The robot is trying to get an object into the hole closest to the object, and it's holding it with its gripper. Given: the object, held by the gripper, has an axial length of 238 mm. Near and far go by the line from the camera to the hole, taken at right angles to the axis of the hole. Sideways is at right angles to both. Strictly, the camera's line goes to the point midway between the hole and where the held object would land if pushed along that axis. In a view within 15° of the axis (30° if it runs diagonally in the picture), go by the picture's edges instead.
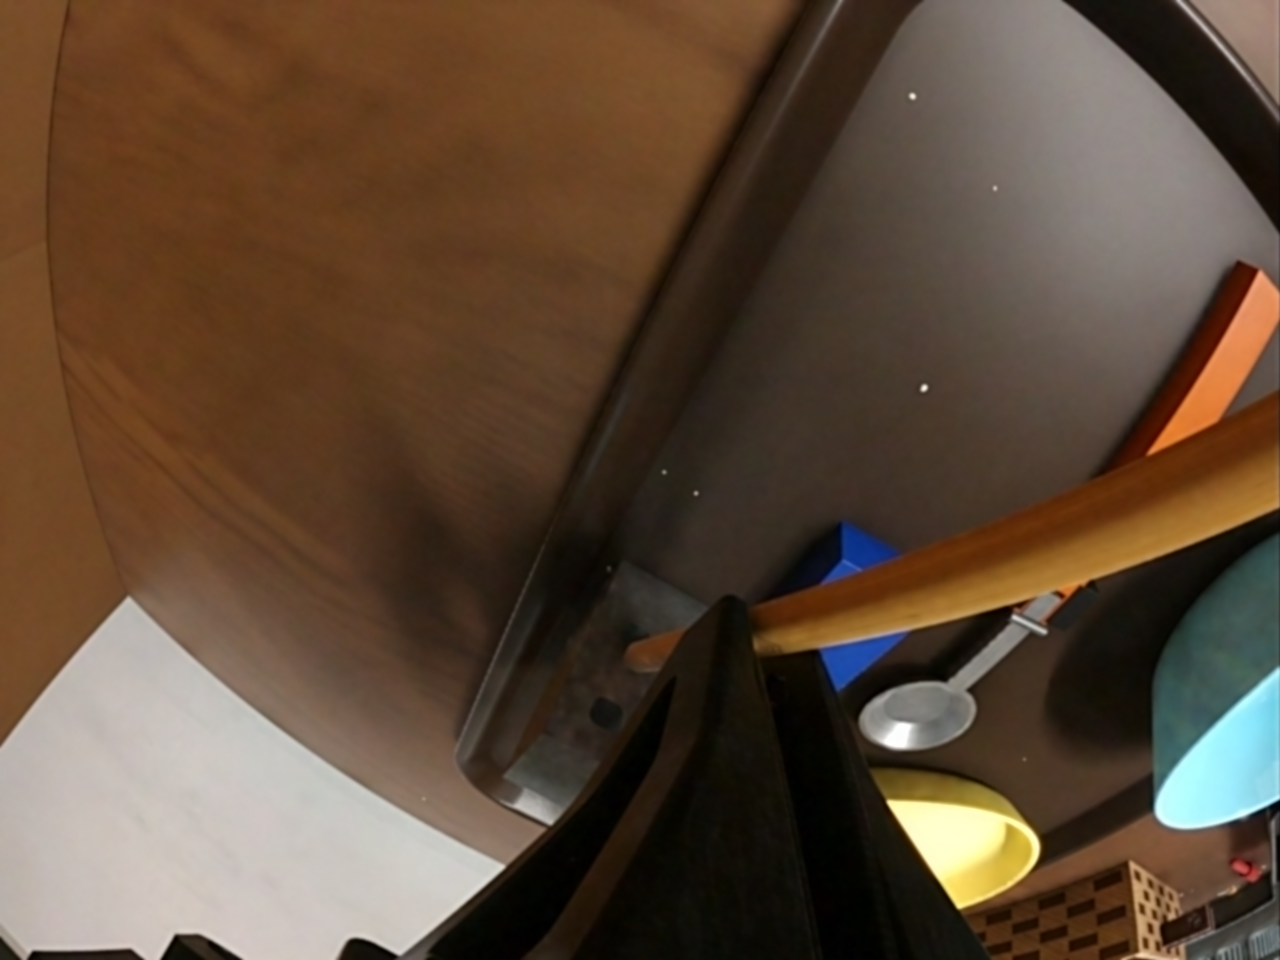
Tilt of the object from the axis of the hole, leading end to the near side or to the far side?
Far side
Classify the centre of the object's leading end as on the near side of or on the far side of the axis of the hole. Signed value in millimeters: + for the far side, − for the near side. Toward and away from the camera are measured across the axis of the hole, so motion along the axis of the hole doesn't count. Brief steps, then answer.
Leading end at [636, 657], hole at [635, 637]
Gap along the axis ≈ 2.2 mm
Pushed straight in, it lands at [632, 661]
Its miss has a component of 20.3 px to the near side
Scale that way ≈ 2.92 px/mm
Offset = 20.3 / 2.92 = 7.0 mm
=> -7.0
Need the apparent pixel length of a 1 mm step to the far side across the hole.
2.8
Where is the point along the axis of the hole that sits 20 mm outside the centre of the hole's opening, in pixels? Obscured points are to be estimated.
[670, 596]
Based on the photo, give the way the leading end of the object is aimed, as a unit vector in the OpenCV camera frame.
[-0.29, 0.35, 0.89]
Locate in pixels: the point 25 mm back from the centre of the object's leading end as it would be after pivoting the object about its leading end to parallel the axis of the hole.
[684, 606]
